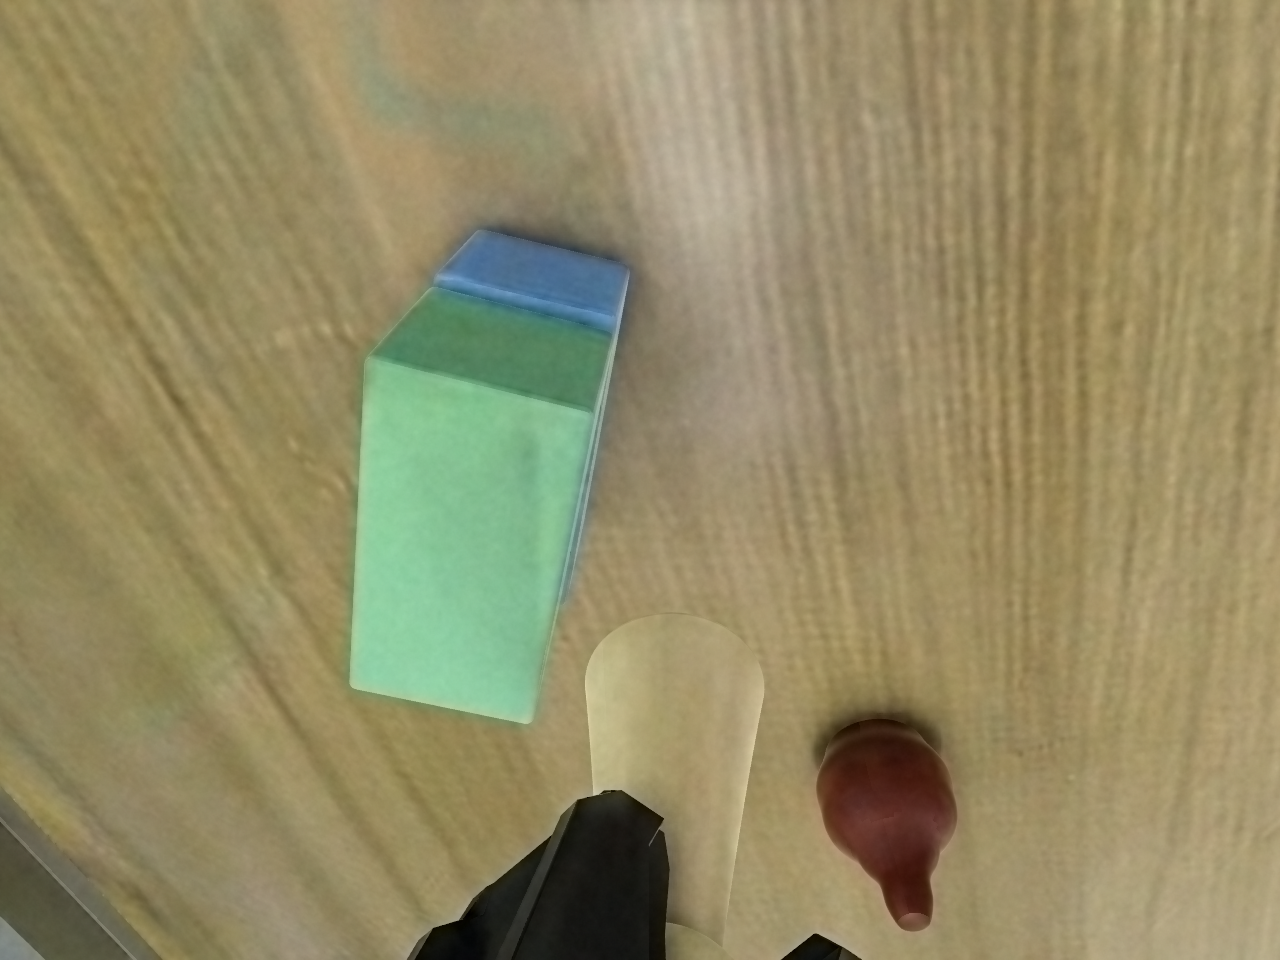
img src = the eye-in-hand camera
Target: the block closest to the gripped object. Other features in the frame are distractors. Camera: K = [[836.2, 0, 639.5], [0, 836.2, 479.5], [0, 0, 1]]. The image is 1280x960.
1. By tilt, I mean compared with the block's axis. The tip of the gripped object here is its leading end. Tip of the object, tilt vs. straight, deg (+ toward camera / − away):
-4°
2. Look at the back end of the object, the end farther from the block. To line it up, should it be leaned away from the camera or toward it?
Away
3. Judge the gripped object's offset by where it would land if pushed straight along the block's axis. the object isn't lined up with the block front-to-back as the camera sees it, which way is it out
back, away from the camera
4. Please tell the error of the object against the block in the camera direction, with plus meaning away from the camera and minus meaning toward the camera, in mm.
+8.7 mm
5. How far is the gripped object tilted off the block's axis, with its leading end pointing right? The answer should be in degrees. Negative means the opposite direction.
1
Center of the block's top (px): x=458, y=566
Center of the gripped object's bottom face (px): x=674, y=683
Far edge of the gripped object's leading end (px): x=655, y=748
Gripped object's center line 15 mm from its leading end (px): x=670, y=760
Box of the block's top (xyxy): [346, 355, 599, 728]
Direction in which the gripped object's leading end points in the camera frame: [0.07, -0.43, 0.90]
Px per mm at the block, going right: 7.2
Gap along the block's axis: 5.4 mm
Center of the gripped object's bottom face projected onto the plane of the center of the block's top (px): x=675, y=657
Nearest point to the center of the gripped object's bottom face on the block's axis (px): x=448, y=589
